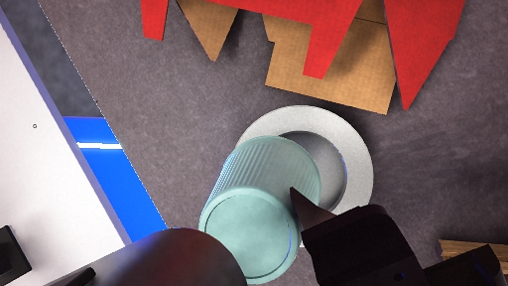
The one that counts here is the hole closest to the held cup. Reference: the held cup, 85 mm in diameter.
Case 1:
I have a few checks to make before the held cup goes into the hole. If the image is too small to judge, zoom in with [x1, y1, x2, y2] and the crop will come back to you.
[150, 6, 430, 286]
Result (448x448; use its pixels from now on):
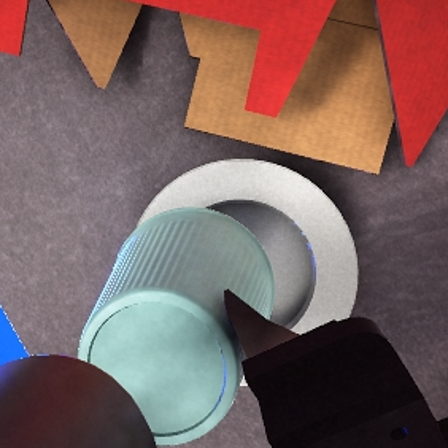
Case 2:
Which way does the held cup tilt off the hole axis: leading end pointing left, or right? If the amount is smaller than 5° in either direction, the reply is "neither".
neither
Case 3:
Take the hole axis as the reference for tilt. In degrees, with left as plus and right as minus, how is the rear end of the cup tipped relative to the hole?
+2°
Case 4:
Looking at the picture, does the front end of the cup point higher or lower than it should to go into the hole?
higher
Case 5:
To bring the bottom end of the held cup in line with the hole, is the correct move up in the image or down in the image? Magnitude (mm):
up, 2.0 mm
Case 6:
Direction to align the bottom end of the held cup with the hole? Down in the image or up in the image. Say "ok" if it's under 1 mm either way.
up
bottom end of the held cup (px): (192, 287)
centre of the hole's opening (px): (239, 274)
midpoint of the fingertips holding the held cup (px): (161, 338)
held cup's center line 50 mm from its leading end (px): (178, 317)
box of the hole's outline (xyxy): [165, 199, 316, 347]
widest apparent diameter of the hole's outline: 151 px
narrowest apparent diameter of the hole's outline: 147 px
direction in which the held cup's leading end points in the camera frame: [0.16, -0.13, 0.98]
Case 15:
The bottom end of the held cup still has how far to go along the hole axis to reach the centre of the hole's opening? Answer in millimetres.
Can't tell exactly from nearly end-on: probably 8 to 40 mm. A look from the side would settle it.
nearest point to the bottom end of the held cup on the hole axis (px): (240, 284)
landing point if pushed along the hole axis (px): (196, 276)
